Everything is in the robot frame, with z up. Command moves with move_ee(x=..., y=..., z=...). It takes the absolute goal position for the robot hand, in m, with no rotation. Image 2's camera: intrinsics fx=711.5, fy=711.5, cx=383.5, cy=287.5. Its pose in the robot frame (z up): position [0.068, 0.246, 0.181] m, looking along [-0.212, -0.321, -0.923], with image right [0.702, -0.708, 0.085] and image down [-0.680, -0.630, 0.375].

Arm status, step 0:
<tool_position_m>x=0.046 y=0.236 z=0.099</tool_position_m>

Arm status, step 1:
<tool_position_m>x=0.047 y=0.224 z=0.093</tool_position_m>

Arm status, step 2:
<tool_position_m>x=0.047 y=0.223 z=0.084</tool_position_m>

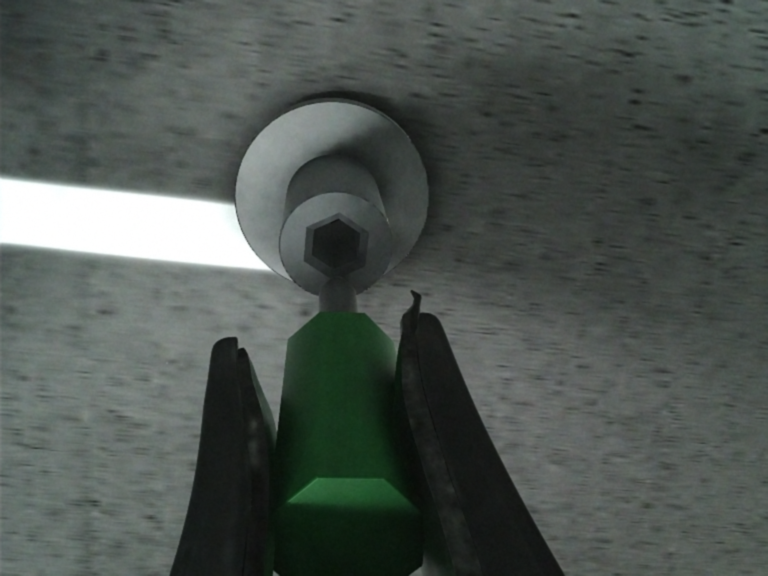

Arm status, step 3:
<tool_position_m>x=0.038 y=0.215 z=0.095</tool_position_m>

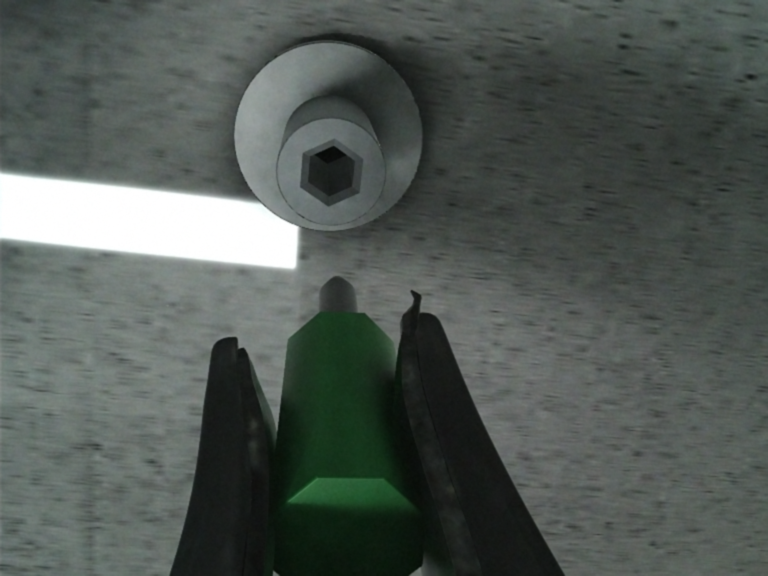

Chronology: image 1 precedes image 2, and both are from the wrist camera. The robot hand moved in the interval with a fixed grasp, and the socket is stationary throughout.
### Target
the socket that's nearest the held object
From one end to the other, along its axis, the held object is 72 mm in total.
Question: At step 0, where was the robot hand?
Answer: x=0.046 y=0.236 z=0.099
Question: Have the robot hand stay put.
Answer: move_ee(x=0.038, y=0.215, z=0.095)
